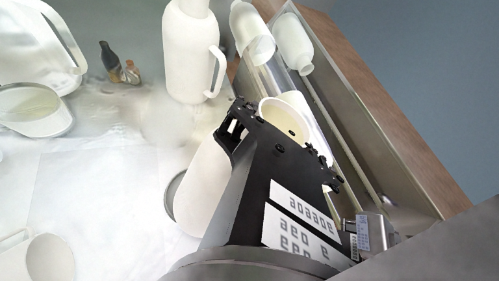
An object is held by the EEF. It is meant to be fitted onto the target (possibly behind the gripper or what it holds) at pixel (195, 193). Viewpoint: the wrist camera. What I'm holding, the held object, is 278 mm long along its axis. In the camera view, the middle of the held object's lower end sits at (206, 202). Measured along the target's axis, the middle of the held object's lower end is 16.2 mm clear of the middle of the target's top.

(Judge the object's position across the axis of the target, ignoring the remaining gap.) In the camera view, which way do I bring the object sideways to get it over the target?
To the left

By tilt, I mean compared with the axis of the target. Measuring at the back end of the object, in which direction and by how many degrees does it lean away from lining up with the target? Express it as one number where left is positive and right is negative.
-7°

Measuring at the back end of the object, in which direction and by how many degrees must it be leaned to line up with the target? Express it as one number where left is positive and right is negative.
+7°

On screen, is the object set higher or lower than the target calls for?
lower

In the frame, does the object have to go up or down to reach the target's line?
It has to go up in the frame.

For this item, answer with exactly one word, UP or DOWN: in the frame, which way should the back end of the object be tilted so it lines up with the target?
DOWN

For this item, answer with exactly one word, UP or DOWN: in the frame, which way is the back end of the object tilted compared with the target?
UP

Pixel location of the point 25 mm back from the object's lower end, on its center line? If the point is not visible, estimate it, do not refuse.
(209, 199)

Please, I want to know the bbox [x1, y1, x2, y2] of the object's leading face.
[172, 174, 234, 237]

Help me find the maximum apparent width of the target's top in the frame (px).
61

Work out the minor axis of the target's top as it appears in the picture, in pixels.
55

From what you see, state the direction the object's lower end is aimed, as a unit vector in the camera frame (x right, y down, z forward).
[-0.46, 0.55, 0.69]

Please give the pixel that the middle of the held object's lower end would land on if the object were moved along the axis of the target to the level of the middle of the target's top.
(205, 203)
